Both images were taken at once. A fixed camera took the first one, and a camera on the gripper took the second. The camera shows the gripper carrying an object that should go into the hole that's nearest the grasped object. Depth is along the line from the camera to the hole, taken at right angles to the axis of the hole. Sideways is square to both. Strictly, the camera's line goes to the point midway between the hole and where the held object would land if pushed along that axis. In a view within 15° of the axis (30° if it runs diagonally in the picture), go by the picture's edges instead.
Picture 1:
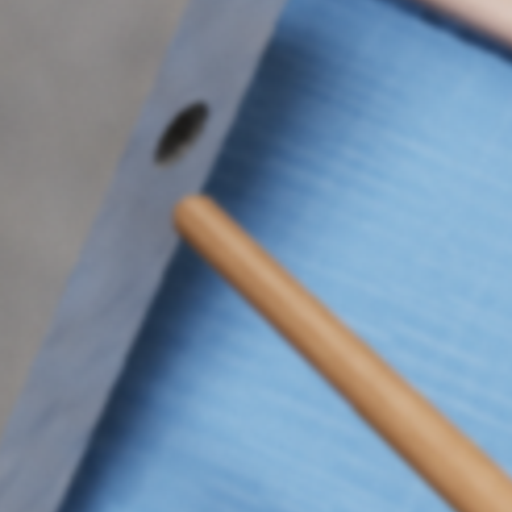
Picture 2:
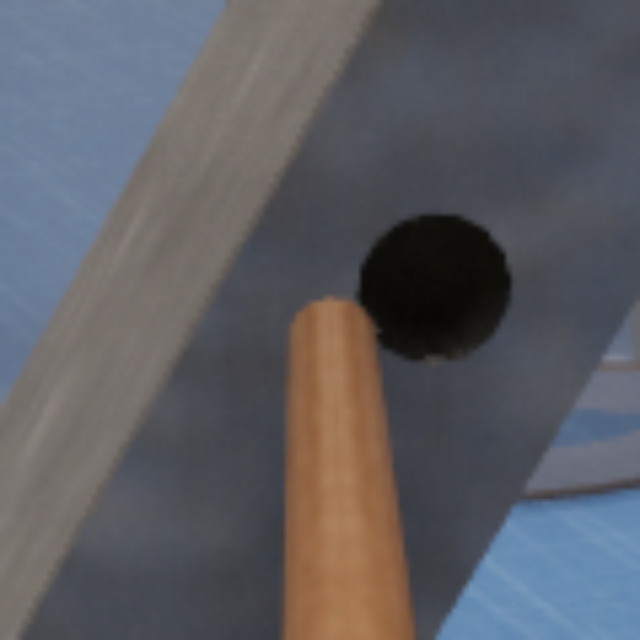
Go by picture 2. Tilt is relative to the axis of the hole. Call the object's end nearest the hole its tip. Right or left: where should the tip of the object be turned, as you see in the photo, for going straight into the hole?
left
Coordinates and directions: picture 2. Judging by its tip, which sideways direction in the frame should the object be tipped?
Left
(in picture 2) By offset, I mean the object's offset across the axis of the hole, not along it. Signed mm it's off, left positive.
4.7 mm
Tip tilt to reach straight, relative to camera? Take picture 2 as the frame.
3° away from the camera.
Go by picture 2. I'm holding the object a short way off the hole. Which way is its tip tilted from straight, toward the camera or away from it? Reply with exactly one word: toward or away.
toward
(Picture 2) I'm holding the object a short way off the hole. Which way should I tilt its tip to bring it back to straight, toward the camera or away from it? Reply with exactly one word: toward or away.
away
